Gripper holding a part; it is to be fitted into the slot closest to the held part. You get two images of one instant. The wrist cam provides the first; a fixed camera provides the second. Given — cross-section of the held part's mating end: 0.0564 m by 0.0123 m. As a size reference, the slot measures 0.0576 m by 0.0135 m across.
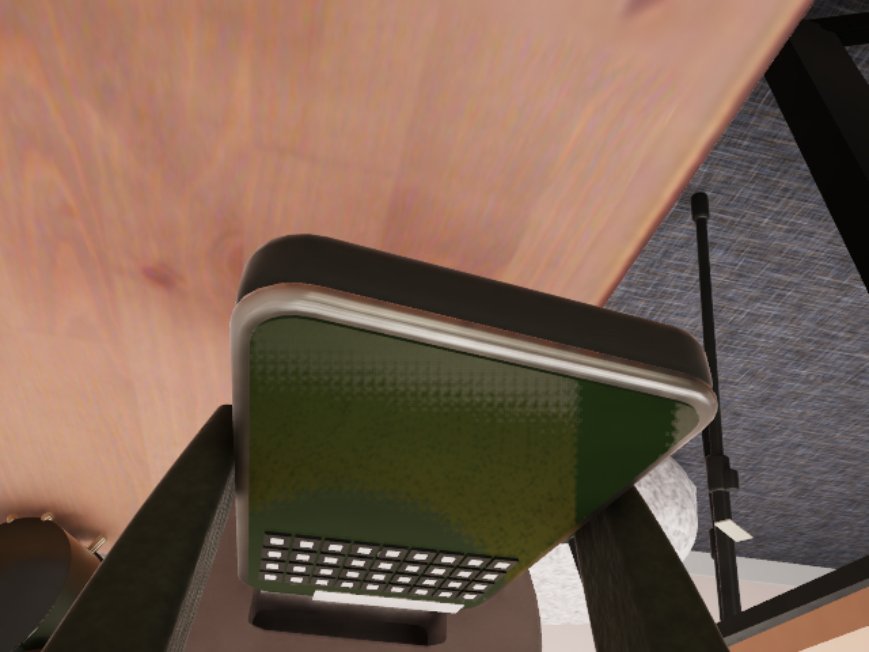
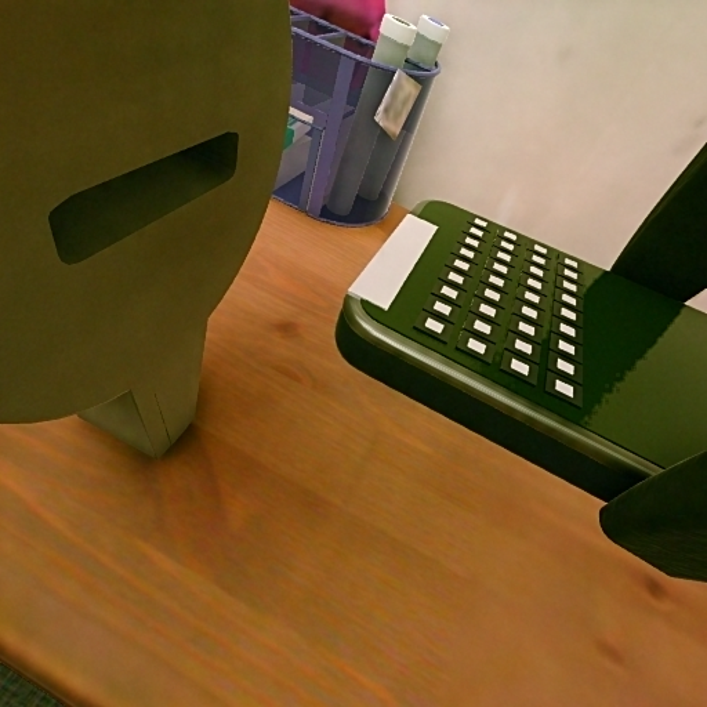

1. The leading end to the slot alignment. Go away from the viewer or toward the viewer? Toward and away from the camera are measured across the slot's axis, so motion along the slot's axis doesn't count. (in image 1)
away
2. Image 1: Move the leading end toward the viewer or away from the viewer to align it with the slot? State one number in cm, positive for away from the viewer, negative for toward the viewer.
0.65
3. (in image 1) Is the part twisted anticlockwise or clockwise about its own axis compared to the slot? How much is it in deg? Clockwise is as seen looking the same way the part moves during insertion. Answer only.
anticlockwise, 1.1 deg
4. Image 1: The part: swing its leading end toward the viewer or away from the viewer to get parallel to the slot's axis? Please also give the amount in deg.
toward, 0.8 deg
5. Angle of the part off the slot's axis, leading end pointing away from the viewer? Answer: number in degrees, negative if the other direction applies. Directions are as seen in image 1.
0.8
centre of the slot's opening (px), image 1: (350, 613)
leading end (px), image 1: (365, 580)
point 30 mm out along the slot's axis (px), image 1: (363, 580)
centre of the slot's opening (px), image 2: (165, 187)
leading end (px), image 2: (378, 257)
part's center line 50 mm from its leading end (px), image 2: (608, 363)
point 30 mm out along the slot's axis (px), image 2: (284, 244)
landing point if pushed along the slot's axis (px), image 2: (168, 157)
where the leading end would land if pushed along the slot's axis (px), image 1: (343, 636)
